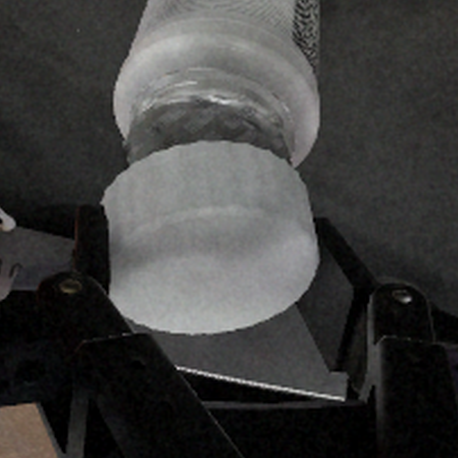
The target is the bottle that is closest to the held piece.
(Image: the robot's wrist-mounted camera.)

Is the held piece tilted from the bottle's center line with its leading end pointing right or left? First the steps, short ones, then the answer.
Leading end at [203, 215]
10 mm back along its center line: [207, 248]
If it were straight, that would be at [196, 248]
The difference has a component of 10.4 px right
At about 4.27 px/mm, that's 10.4 / 4.27 = 2.4 mm
Its tail end leans asin(2.4 / 10) = 14° that way, so its leading end points left
=> left
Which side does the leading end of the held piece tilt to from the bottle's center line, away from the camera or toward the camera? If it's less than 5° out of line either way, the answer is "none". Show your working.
Leading end at [203, 215]
10 mm back along its center line: [207, 248]
If it were straight, that would be at [196, 248]
The difference has a component of 0.9 px toward the camera
At about 2.49 px/mm, that's 0.9 / 2.49 = 0.4 mm
Its tail end leans asin(0.4 / 10) = 2° that way, so its leading end points away from the camera
=> none
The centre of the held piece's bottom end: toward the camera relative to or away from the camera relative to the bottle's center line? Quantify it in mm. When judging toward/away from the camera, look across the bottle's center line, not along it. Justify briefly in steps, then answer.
Leading end at [203, 215], bottle at [206, 160]
Gap along the axis ≈ 7.9 mm
Pushed straight on, it lands at [208, 191]
Its miss has a component of 29.6 px away from the camera
Scale that way ≈ 2.72 px/mm
Offset = 29.6 / 2.72 = 10.9 mm
=> 10.9 mm away
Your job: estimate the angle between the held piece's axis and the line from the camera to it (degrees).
51
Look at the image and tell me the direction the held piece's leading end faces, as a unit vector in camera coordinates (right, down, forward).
[0.01, -0.70, 0.72]
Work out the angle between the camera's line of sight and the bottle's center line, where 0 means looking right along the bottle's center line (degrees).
47
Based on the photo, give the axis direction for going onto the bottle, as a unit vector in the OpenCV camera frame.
[0.25, -0.70, 0.67]
